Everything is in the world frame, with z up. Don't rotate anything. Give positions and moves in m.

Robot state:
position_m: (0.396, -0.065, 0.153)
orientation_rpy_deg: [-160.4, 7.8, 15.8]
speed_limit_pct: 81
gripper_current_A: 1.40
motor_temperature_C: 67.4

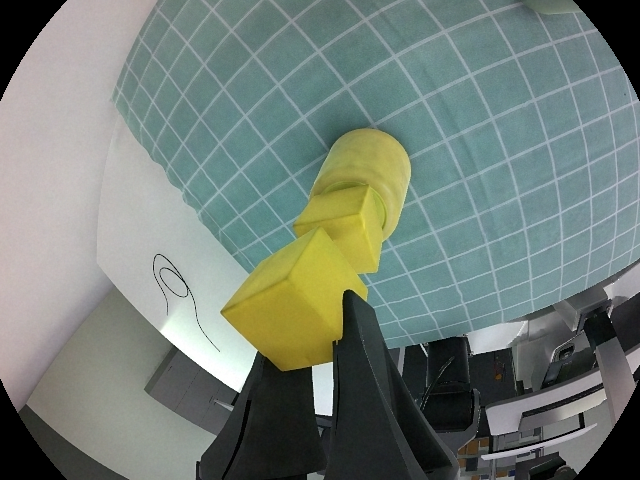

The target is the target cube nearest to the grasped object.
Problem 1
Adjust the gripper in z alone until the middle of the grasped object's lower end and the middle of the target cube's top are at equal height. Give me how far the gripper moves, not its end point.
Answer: (0.000, 0.000, -0.021)
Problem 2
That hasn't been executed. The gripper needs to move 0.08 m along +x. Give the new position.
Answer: (0.476, -0.065, 0.153)
